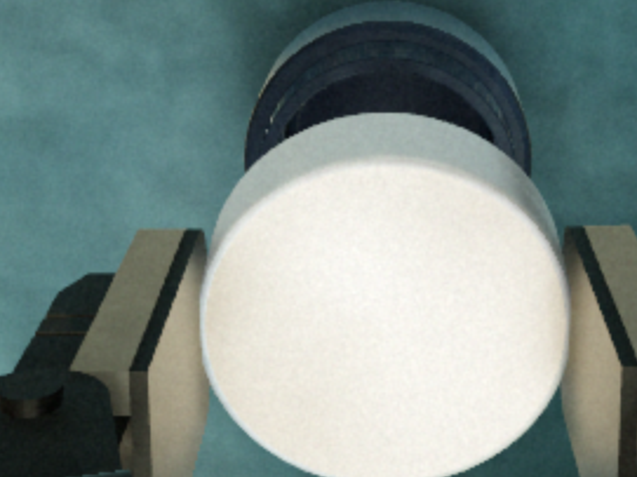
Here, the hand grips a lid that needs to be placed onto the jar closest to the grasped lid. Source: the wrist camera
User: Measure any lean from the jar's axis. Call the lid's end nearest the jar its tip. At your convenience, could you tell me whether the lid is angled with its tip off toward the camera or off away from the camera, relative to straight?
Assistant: Toward
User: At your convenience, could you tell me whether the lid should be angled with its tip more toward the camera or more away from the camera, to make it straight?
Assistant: Away
